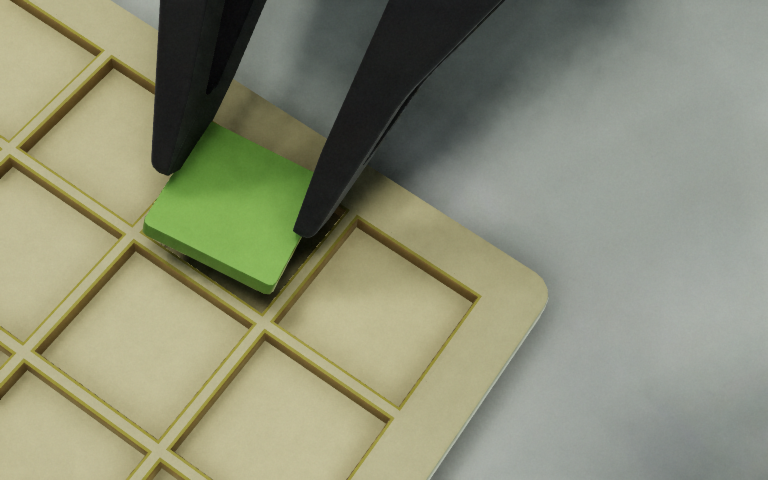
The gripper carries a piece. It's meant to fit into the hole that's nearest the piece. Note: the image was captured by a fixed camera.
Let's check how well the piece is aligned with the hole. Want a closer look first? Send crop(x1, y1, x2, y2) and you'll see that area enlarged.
crop(90, 80, 450, 440)
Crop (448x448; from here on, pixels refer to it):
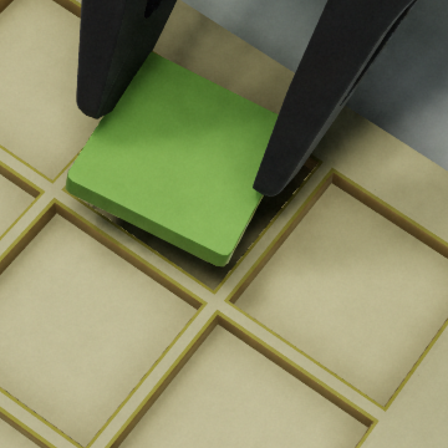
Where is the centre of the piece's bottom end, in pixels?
[181, 163]
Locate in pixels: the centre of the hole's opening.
[194, 175]
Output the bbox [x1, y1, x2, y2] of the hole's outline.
[66, 69, 318, 289]
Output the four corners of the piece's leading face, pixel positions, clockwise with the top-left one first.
[142, 62], [294, 137], [223, 270], [61, 190]
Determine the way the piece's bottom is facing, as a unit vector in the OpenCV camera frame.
[-0.26, 0.47, 0.84]
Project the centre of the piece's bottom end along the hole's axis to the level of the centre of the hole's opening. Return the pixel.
[182, 183]
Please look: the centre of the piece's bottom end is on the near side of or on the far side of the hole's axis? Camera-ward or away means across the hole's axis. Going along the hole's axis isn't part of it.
near side
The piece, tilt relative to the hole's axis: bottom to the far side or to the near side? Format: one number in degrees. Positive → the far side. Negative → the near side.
-1
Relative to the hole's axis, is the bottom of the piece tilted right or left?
left
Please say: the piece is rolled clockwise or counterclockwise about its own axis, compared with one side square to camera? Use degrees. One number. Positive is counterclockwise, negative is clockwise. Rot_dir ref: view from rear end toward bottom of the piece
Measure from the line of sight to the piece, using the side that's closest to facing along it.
-11
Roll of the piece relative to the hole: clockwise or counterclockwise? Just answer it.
counterclockwise
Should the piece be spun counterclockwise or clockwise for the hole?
Clockwise
